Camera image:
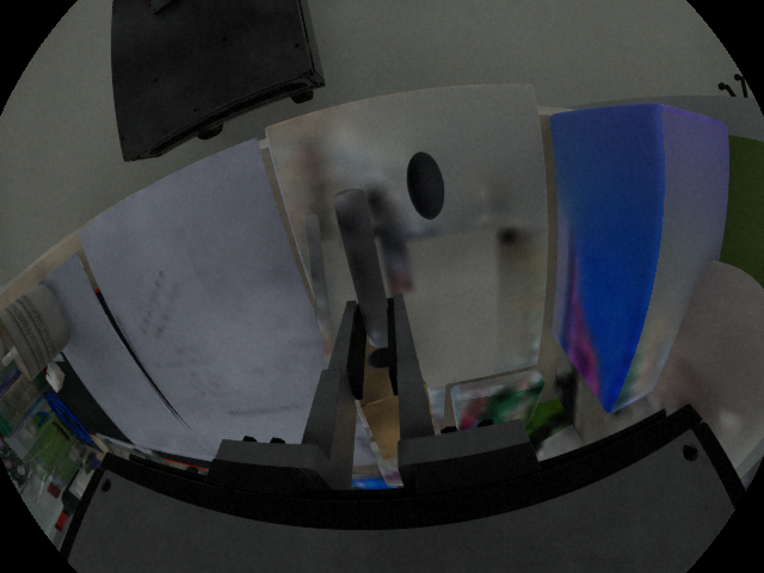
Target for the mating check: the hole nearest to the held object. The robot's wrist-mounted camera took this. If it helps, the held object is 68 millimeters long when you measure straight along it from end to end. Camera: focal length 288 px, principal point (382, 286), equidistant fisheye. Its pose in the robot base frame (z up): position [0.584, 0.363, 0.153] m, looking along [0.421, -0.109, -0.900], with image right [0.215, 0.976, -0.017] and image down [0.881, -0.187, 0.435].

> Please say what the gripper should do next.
Tilt the held object's rear end 5° away from the camera, pivoting on its leading end. Move the held object 10.3 mm away from the camera. Then push it straight in.
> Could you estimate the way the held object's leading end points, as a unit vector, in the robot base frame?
[1.00, -0.04, -0.08]
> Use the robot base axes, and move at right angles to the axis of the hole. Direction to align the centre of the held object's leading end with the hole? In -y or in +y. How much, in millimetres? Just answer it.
-y, 3.1 mm
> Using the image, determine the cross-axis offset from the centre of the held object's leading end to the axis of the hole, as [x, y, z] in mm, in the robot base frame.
[0.0, -3.1, -9.9]
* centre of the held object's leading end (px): (381, 340)
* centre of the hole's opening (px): (383, 357)
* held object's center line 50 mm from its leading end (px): (357, 237)
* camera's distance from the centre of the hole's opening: 15.1 cm
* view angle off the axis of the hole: 51°
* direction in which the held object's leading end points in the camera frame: [0.18, 0.85, 0.50]
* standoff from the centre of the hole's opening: 18.2 mm
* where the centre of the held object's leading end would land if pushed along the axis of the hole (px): (389, 369)
